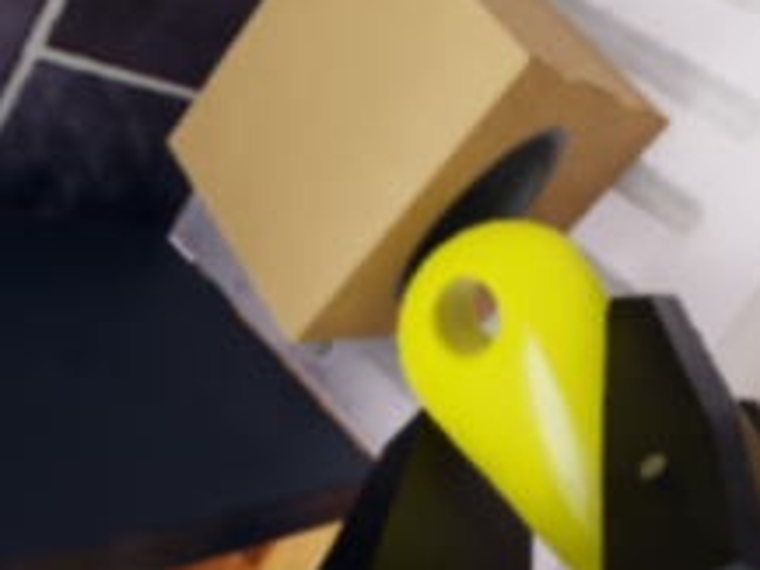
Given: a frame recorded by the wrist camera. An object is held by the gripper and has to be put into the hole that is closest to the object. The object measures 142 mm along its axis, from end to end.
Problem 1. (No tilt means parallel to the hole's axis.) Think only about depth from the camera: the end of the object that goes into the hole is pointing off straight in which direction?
Toward the camera
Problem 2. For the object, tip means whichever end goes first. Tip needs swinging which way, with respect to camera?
Away from the camera.
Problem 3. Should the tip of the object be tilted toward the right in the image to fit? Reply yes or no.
no
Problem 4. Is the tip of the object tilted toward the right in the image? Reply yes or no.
yes
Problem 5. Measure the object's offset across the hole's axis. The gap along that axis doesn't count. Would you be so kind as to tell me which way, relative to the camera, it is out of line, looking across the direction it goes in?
Toward the camera
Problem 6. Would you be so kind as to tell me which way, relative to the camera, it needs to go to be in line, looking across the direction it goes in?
Away from the camera
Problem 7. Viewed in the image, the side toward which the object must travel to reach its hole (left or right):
Right
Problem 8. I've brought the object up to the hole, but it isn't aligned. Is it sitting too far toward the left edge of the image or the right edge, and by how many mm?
The left edge, 6.1 mm
